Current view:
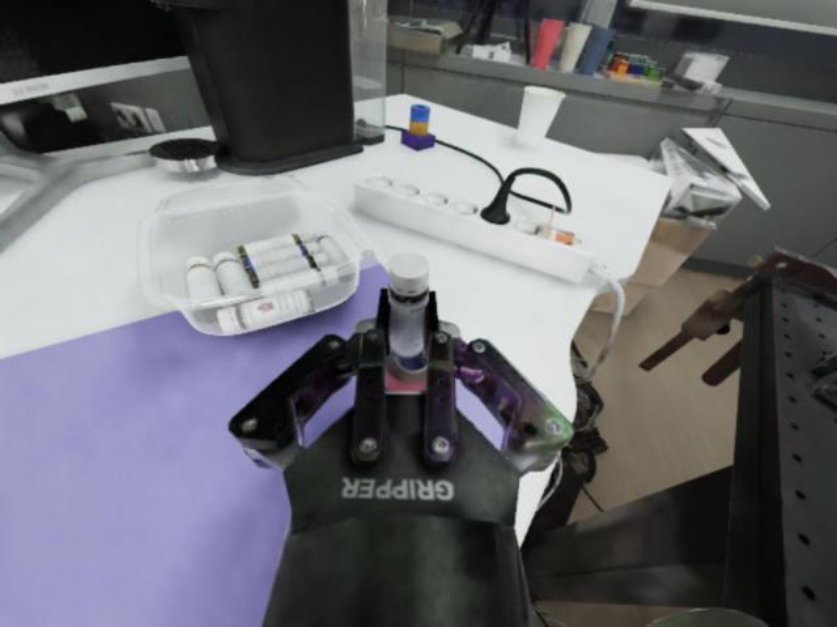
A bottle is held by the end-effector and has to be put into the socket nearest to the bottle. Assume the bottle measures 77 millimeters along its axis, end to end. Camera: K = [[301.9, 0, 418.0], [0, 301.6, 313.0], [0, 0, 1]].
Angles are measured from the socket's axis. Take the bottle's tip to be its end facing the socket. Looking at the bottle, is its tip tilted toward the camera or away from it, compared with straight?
away
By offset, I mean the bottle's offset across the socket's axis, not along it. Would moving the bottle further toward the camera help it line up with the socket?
No
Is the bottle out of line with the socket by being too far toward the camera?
Yes
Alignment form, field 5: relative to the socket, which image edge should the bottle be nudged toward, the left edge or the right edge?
Right edge
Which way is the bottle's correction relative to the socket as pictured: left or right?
Right
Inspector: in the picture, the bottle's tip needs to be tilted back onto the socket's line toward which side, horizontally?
Left
